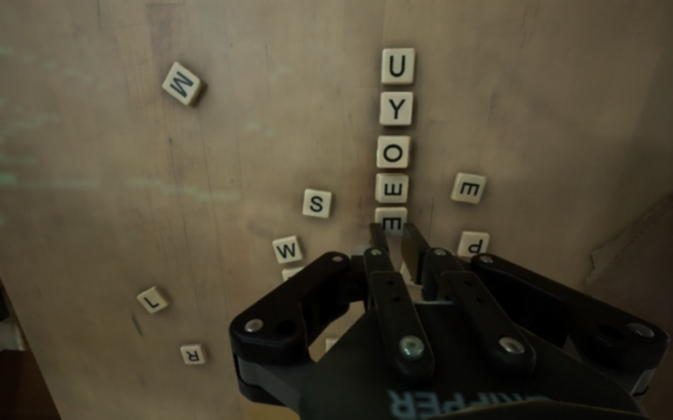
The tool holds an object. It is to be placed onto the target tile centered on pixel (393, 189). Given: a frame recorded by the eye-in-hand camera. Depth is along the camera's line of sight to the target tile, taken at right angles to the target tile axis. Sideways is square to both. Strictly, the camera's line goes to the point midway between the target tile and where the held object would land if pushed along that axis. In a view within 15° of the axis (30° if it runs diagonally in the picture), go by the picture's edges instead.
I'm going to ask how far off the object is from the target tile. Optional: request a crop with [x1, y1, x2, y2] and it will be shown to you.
[340, 150, 460, 270]
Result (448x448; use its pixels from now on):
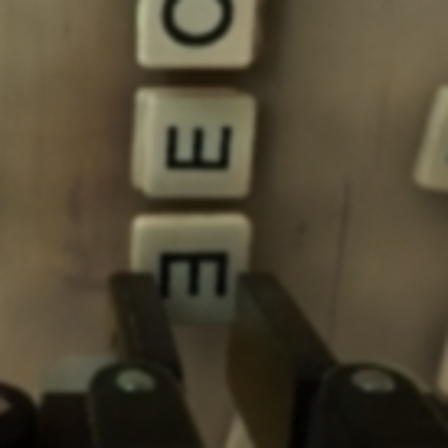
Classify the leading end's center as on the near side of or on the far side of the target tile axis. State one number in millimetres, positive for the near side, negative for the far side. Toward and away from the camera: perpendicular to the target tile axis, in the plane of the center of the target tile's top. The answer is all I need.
-12.8
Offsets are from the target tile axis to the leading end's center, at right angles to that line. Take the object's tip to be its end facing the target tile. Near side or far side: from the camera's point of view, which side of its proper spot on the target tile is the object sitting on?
Far side
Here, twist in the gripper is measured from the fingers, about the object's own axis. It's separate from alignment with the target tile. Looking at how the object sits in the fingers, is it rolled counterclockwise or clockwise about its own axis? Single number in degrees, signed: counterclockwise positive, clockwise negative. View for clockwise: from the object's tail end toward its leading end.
+1.0
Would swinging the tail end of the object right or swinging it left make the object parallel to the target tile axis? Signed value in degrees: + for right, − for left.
-1.9
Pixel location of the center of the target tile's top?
(200, 148)
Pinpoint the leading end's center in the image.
(187, 266)
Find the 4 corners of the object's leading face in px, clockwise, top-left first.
(132, 213), (246, 211), (240, 317), (129, 318)
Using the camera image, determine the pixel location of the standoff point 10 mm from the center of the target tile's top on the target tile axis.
(210, 162)
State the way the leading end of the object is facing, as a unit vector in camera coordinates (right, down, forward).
[0.00, -0.29, 0.96]
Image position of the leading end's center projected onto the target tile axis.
(215, 168)
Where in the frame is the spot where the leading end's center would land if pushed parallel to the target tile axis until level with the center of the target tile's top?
(174, 239)
